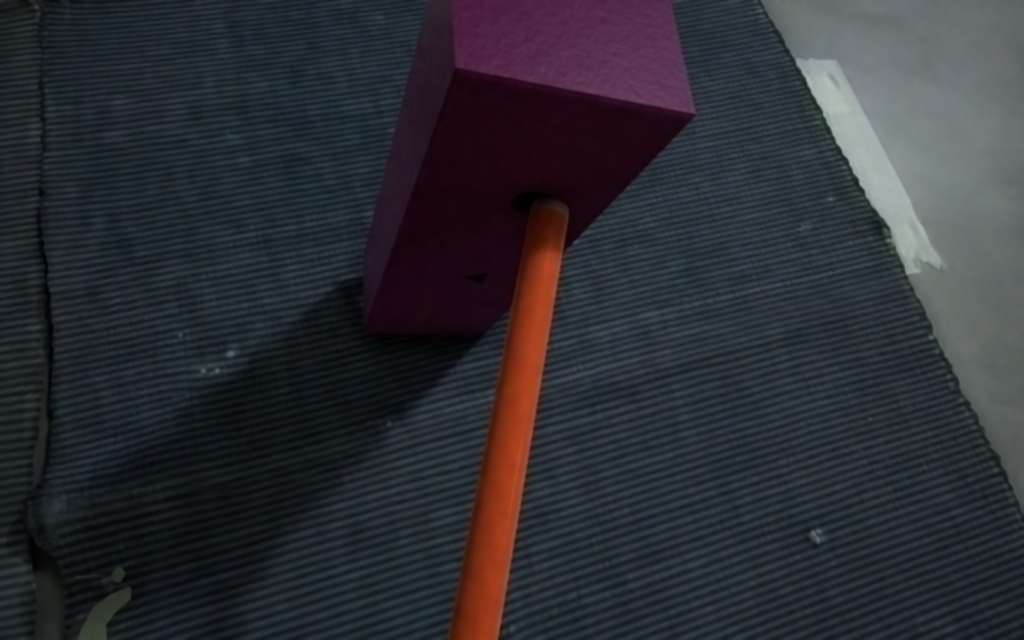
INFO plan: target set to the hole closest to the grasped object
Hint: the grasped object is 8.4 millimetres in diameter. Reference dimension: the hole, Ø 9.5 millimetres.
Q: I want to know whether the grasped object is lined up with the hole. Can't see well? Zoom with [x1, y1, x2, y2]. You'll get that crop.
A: [450, 160, 620, 330]
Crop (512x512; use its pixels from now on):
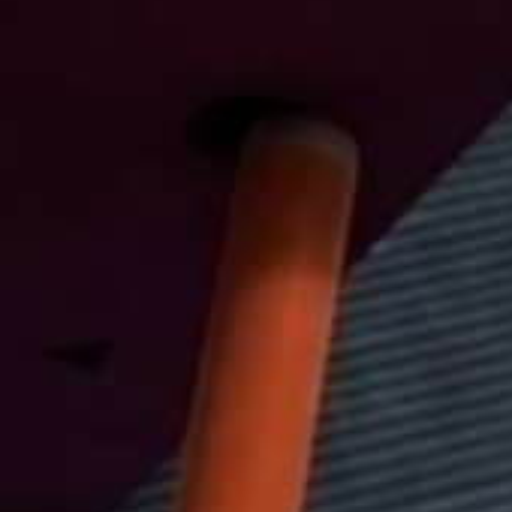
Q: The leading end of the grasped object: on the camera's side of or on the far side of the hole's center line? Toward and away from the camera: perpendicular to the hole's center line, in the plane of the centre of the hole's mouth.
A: Camera's side
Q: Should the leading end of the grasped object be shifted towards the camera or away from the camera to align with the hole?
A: Away
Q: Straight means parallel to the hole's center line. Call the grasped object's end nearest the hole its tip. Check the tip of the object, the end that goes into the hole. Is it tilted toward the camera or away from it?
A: Away from it
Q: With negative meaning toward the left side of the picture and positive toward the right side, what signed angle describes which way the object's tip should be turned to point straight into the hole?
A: -15°
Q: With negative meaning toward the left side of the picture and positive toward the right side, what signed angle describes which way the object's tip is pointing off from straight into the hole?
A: +15°
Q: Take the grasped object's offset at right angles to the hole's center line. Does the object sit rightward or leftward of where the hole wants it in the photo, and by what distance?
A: Rightward, 3.8 mm
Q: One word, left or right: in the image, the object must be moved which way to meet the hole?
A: left
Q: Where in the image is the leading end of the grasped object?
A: (302, 145)
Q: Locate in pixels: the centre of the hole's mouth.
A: (247, 128)
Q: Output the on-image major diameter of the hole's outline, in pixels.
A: 129
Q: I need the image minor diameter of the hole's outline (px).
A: 66
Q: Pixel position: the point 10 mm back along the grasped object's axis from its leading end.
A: (280, 267)
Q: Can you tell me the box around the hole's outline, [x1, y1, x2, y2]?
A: [183, 93, 311, 160]
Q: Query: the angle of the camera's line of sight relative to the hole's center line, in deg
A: 60
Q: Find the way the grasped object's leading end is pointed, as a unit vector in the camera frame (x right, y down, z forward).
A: [0.18, -0.93, 0.33]
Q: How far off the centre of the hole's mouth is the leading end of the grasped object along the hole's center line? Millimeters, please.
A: 2.7 mm
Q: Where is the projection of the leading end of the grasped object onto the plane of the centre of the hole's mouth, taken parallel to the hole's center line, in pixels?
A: (298, 112)
